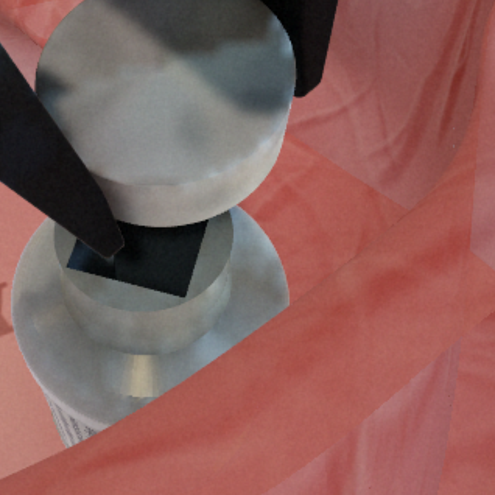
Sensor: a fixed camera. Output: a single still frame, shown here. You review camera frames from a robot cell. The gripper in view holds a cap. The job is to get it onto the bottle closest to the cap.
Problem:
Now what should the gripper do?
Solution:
Swing the cap's upper end 6.2° away from the viewer, pivoting on its leading end. Move the cap 4 mm to the left and 15 mm toward the viewer. Then slide it straight on.
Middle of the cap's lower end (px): [162, 121]
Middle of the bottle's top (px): [141, 230]
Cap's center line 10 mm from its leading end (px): [161, 87]
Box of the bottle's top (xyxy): [54, 158, 233, 310]
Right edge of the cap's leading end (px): [284, 113]
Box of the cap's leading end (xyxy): [49, 27, 285, 226]
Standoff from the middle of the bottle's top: 12 mm
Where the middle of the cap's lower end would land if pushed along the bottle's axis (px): [162, 161]
